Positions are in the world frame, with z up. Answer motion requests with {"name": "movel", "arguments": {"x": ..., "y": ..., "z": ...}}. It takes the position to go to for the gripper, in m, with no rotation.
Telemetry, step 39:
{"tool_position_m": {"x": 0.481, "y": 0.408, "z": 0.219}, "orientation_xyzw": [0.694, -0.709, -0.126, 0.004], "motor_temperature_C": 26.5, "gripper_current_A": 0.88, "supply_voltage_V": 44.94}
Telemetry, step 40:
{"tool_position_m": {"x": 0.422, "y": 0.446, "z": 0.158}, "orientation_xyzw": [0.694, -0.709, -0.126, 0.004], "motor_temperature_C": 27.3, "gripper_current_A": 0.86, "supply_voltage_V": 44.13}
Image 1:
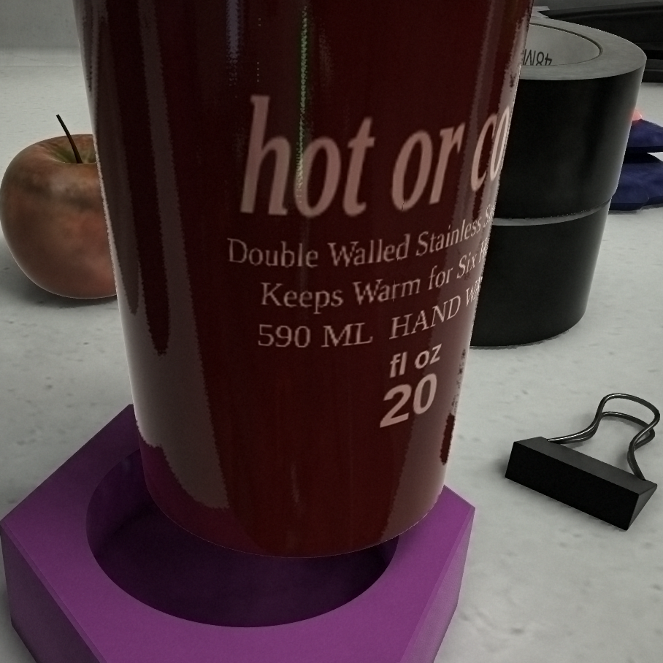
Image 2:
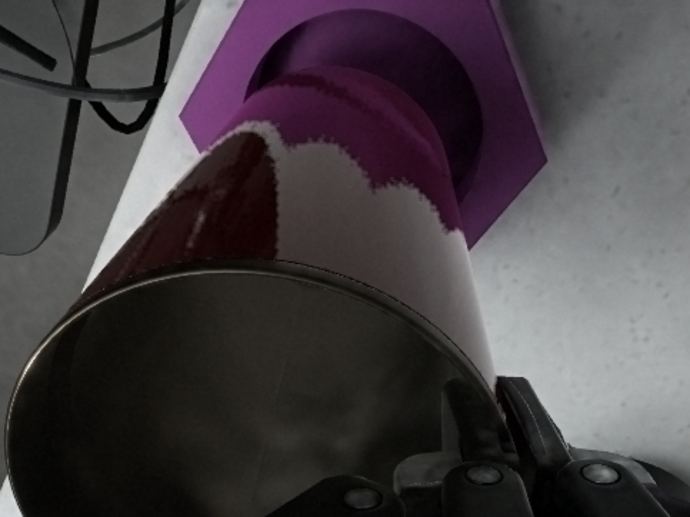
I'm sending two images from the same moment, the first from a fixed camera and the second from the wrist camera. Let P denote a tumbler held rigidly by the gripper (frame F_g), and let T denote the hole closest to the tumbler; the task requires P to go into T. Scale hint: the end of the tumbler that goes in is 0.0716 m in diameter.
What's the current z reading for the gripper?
0.158

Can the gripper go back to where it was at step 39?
{"name": "movel", "arguments": {"x": 0.481, "y": 0.408, "z": 0.219}}

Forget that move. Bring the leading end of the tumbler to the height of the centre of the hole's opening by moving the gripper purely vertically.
{"name": "movel", "arguments": {"x": 0.422, "y": 0.446, "z": 0.144}}

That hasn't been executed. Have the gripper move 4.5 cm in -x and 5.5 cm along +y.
{"name": "movel", "arguments": {"x": 0.377, "y": 0.501, "z": 0.158}}
